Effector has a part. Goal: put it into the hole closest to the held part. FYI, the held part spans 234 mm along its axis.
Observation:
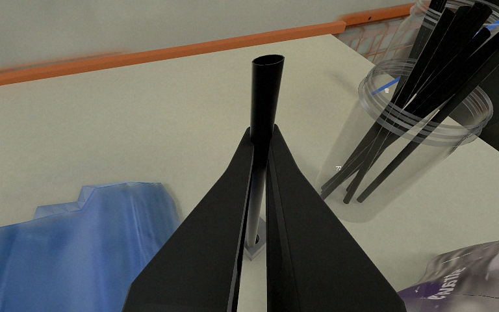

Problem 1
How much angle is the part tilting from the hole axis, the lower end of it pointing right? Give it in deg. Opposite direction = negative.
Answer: 1

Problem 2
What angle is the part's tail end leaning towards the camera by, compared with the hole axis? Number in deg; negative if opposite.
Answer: 6

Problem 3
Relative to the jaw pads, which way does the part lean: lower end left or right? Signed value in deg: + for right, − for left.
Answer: 0

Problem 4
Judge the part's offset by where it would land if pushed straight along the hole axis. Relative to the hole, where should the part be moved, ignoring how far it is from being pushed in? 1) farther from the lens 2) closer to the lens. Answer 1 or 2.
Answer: 1

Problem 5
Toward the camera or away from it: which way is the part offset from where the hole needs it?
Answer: Toward
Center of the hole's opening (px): [253, 238]
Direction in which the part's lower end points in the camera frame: [-0.01, 0.53, 0.85]

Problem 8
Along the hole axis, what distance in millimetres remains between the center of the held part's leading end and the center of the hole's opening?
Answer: Hard to tell at this size: about 0 to 25 mm. A closer look would help.
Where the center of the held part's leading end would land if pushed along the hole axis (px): [251, 245]
